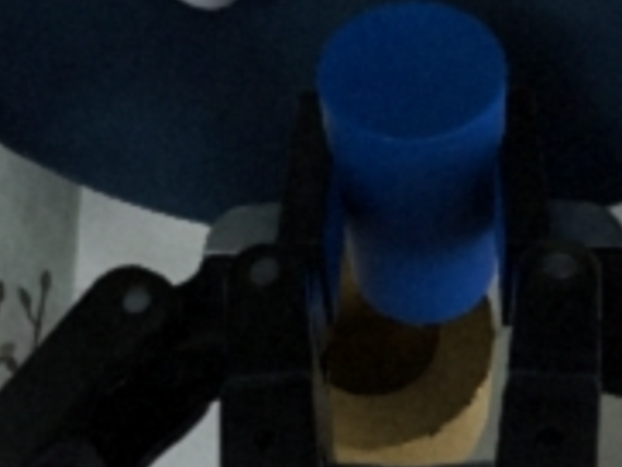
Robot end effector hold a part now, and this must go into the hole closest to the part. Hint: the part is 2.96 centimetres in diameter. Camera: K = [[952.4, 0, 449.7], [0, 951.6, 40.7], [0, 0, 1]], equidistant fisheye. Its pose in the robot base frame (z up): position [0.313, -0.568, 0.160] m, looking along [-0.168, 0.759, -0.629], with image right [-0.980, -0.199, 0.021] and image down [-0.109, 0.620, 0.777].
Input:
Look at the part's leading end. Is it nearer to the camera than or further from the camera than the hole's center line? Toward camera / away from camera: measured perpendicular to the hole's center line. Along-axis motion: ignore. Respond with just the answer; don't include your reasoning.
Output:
further
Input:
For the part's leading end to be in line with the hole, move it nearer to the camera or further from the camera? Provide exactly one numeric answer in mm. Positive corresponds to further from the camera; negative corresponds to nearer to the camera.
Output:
-3
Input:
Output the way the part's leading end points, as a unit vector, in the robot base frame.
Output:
[-0.21, 0.98, 0.07]
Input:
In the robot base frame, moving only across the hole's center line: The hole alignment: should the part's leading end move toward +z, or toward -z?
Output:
+z
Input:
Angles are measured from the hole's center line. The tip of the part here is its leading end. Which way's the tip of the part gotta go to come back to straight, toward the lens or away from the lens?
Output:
Away
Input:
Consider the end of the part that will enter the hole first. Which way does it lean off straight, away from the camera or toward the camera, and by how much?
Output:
Toward the camera, 4°
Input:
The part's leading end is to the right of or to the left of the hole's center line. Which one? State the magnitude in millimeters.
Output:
right, 13 mm
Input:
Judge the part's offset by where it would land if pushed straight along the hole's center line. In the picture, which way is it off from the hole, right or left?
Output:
right
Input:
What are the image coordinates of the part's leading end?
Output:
x=423, y=261
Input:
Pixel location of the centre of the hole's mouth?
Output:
x=370, y=331
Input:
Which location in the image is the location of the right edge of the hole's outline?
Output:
x=438, y=323
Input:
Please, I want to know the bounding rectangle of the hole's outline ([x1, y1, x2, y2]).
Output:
[302, 270, 439, 396]
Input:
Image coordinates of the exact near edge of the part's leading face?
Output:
x=433, y=324
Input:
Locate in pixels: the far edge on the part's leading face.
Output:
x=414, y=201
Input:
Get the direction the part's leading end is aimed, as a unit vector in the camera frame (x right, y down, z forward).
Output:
[0.01, 0.68, 0.73]
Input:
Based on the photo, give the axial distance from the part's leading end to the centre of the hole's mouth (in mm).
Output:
28 mm
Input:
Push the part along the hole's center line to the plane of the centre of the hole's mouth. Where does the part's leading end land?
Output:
x=427, y=312
